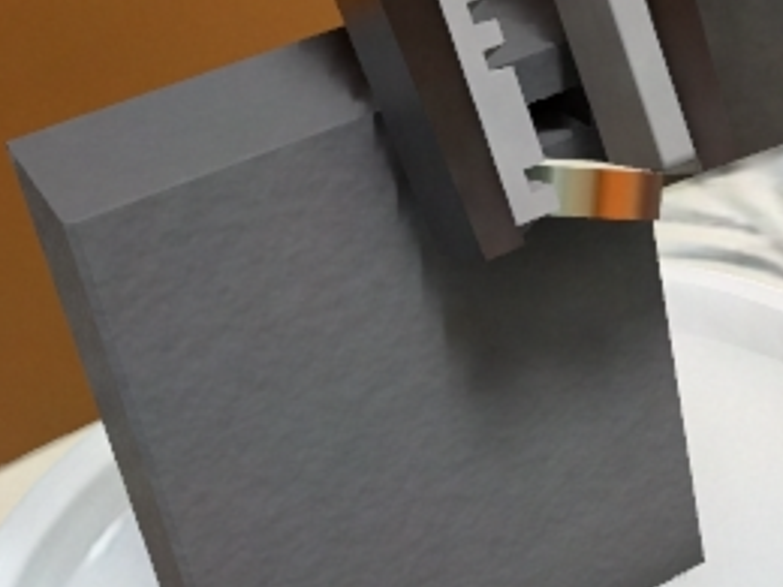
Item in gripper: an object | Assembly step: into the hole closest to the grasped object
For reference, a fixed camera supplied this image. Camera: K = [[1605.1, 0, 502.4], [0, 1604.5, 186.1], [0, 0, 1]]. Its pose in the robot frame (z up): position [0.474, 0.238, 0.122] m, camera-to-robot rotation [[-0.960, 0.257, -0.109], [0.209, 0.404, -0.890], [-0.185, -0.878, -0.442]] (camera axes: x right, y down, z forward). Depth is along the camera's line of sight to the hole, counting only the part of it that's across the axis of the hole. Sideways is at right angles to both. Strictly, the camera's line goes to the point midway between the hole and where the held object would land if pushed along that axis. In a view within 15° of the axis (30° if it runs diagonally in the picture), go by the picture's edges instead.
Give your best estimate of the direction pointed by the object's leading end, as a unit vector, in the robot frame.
[0.20, -0.94, -0.28]

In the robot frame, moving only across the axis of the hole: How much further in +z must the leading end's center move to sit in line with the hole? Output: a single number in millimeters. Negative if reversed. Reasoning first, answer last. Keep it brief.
Move down in the image ≈ -3.7 mm, along [0.72, 0.21, -0.66]
Move away from the camera ≈ -0.8 mm, along [-0.63, -0.18, -0.75]
z: -3.7 × -0.66 + -0.8 × -0.75 = 3.0 mm
Answer: +3.0

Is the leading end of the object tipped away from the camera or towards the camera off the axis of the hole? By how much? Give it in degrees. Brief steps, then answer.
Leading end at (536, 179)
10 mm back along its center line: (577, 189)
If it were straight, that would be at (592, 216)
The difference has a component of 24.3 px towards the camera
At about 9.4 px/mm, that's 24.3 / 9.4 = 2.6 mm
Its rear end leans asin(2.6 / 10) = 15° that way, so its leading end points away from the camera
Answer: 15 deg away

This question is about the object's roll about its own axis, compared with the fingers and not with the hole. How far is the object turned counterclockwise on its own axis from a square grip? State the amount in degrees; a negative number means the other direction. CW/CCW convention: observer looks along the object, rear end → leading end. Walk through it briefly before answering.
Across its leading end, its midline runs from (534, 201) to (537, 157)
Square in the fingers, that would run from (542, 200) to (529, 159)
So it's rolled about 23° clockwise
Answer: -23

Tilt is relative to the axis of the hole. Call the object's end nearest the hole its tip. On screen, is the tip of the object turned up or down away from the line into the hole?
down

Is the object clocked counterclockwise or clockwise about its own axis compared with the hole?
clockwise

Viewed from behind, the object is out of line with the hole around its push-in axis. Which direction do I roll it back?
Counterclockwise
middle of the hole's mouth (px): (530, 128)
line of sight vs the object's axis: 21 deg
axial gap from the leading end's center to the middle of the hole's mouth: 4.0 mm
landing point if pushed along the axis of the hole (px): (515, 166)
